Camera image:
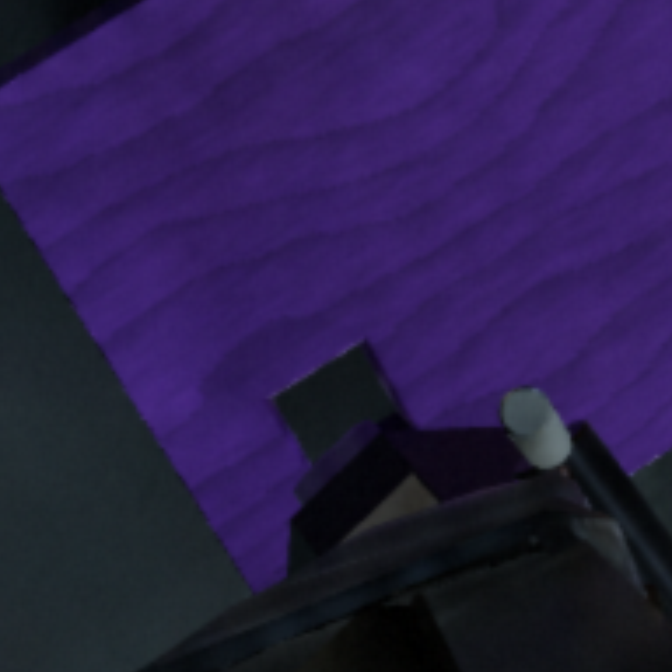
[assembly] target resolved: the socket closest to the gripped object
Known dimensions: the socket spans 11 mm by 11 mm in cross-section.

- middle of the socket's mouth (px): (344, 414)
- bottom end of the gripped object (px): (351, 473)
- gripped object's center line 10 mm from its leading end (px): (381, 510)
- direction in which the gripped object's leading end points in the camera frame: [-0.27, -0.35, 0.90]
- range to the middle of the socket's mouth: 26.3 cm
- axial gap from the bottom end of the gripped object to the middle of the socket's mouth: 21.2 mm
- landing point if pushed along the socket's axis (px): (295, 403)
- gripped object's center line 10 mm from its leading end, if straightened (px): (381, 510)
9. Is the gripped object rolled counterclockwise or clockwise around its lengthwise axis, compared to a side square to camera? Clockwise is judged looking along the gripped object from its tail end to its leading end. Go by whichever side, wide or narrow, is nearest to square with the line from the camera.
counterclockwise
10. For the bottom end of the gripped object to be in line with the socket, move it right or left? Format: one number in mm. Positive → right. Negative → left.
5.3
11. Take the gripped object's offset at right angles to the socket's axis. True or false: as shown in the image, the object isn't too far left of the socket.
False
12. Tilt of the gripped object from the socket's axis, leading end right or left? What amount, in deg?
left, 0.5 degrees
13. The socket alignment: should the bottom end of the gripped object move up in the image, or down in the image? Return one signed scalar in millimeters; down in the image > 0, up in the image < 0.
1.7
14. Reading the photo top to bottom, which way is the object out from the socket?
Toward the top
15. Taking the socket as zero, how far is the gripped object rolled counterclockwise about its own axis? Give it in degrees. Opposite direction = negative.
13.3
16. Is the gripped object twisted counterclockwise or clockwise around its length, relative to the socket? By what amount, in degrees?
counterclockwise, 13.3 degrees
